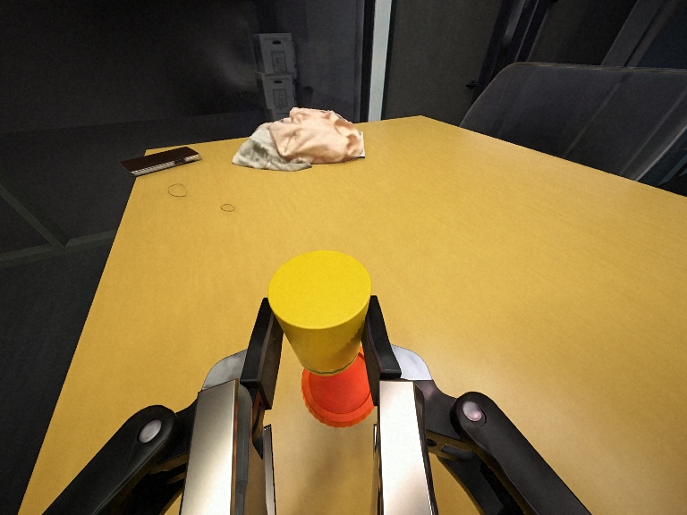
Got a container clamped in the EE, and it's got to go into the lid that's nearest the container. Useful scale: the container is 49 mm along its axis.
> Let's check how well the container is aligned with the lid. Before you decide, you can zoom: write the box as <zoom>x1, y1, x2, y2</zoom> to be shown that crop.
<zoom>240, 250, 460, 470</zoom>
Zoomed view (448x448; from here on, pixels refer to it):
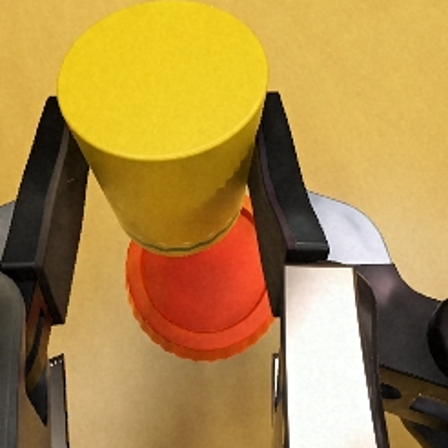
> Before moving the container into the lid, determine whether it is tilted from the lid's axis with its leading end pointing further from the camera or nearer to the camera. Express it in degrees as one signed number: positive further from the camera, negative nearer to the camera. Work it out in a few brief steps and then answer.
If it were straight, the container would be seen about 28° from end-on
It's seen about 29° from end-on
Its top leans 29 - 28 = 1° further from the camera, so its leading end points nearer to the camera
So: -1
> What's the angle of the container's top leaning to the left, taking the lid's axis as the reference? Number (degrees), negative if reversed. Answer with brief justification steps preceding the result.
Leading end at (179,190)
30 mm back along its center line: (170,123)
If it were straight, that would be at (173,123)
The difference has a component of 3.0 px to the left
At about 4.46 px/mm, that's 3.0 / 4.46 = 0.7 mm
Its top leans asin(0.7 / 30) = 1° that way, so its leading end points to the right
So: 1
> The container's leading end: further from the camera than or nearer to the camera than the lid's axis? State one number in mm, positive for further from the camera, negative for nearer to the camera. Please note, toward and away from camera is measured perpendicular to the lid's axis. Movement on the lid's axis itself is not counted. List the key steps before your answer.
Leading end at (179,190), lid at (205,256)
Gap along the axis ≈ 30.9 mm
Pushed straight in, it lands at (183,240)
Its miss has a component of 18.1 px further from the camera
Scale that way ≈ 3.36 px/mm
Offset = 18.1 / 3.36 = 5.4 mm
So: 5.4
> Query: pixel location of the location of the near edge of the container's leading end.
(181,257)
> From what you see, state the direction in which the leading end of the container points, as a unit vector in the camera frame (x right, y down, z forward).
[0.02, 0.74, 0.67]
